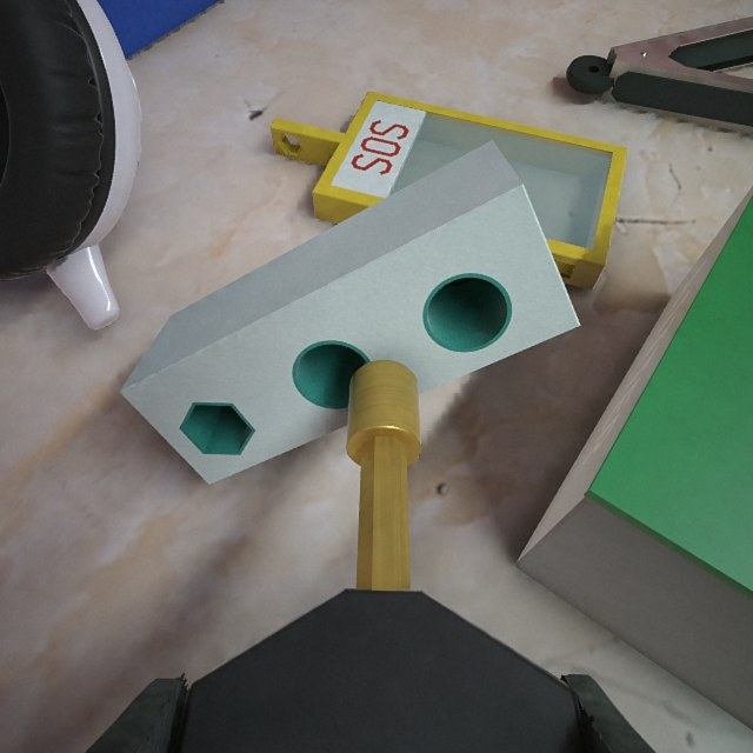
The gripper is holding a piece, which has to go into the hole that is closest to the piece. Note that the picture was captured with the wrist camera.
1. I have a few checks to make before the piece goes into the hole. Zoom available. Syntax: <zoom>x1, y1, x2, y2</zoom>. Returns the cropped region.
<zoom>210, 240, 550, 580</zoom>
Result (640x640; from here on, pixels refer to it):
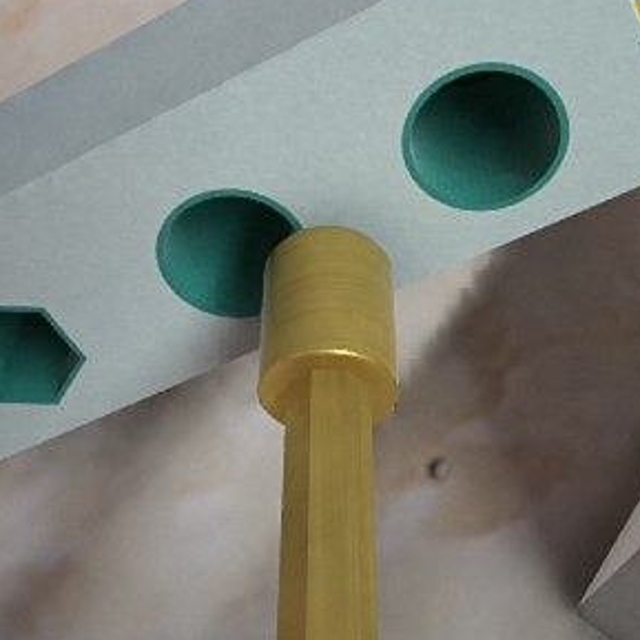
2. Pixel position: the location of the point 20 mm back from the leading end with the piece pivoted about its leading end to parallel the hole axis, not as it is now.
[327, 358]
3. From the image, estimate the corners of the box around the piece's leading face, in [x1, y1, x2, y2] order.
[267, 219, 389, 304]
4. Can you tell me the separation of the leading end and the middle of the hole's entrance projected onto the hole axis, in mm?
2.0 mm
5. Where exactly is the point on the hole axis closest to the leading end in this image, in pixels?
[232, 264]
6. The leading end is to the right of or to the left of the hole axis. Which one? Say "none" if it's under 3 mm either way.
right
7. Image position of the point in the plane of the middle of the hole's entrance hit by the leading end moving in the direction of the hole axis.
[328, 255]
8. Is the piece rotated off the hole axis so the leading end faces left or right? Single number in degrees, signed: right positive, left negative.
-1
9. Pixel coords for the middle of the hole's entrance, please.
[233, 255]
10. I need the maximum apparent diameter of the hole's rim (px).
140 px
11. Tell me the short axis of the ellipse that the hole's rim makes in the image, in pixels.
115 px
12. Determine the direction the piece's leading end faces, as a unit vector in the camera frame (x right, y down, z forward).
[0.01, -0.72, 0.70]
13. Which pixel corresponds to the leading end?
[328, 263]
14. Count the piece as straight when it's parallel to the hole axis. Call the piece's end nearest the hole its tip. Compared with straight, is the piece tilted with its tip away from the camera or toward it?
It's tilted with its tip toward the camera.
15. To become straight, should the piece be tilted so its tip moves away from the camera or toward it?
It should be tilted so its tip moves away from the camera.
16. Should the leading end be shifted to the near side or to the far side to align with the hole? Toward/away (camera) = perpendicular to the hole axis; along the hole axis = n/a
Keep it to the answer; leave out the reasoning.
far side
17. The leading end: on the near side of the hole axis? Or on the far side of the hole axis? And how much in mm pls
near side, 1.3 mm
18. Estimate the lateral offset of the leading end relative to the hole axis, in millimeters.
13.0 mm
